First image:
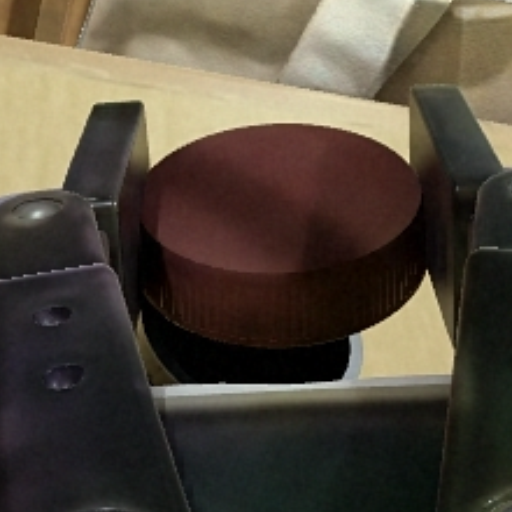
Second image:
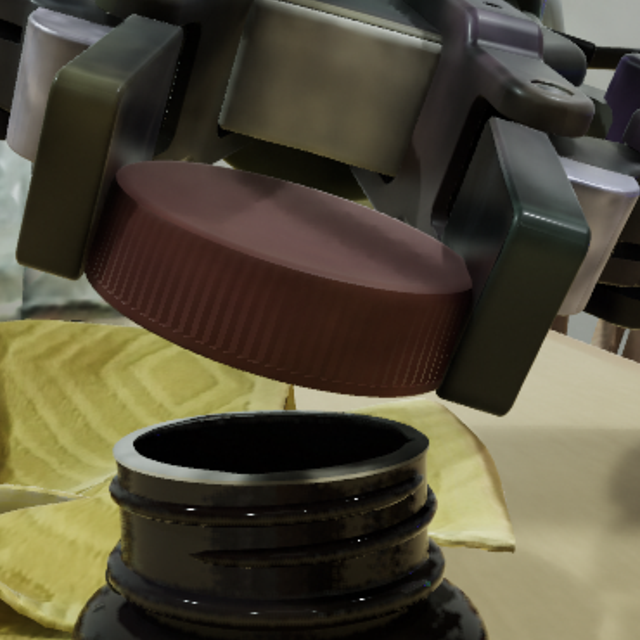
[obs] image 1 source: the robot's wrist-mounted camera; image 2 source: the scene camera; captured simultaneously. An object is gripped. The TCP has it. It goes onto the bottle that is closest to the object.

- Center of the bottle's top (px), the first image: x=253, y=320
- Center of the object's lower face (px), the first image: x=281, y=253
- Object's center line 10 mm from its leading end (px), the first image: x=278, y=192
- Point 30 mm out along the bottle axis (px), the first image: x=317, y=173
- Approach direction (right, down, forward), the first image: [-0.29, 0.81, 0.51]
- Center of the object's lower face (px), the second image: x=266, y=310
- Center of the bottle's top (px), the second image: x=268, y=439
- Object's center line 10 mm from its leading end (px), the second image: x=293, y=225
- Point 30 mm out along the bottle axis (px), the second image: x=257, y=169
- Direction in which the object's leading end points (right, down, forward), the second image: [-0.24, 0.90, 0.36]
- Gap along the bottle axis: 14.5 mm
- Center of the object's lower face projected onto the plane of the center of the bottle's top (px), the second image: x=270, y=439
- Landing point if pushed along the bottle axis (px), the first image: x=251, y=320
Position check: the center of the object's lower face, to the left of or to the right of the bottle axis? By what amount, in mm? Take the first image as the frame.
0.3 mm left
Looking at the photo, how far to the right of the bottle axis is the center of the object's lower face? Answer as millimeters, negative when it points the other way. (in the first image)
-0.3
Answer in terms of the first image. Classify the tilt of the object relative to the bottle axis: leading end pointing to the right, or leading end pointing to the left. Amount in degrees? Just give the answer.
22° right
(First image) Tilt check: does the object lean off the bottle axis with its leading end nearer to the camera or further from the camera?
Nearer
